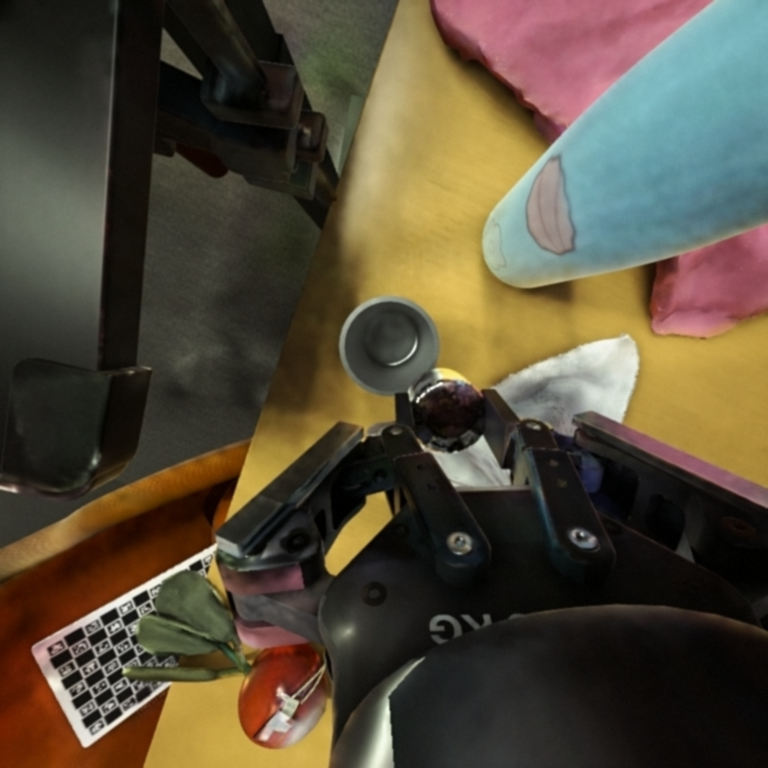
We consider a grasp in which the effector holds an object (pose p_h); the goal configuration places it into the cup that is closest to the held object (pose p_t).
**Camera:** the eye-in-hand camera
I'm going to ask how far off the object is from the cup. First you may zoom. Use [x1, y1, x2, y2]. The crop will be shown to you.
[300, 250, 570, 520]
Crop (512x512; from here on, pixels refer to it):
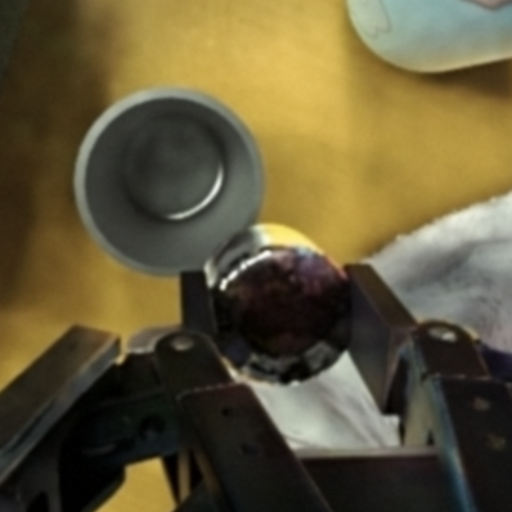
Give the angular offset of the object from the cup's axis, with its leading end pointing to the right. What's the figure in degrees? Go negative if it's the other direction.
0
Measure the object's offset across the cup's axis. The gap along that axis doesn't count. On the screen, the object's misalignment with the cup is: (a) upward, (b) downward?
(b) downward
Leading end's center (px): [265, 287]
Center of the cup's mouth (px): [169, 185]
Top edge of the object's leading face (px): [267, 223]
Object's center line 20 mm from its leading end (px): [275, 306]
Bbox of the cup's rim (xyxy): [85, 98, 254, 267]
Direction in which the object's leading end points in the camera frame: [0.03, -0.21, 0.98]
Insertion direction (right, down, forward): [0.03, -0.20, 0.98]
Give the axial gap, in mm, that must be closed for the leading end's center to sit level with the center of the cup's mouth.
Hard to tell from nearly end-on: probably 6 to 27 mm. A look from the side would help.
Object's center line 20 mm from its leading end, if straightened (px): [275, 306]
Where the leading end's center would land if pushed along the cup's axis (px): [260, 278]
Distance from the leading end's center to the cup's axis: 41 mm
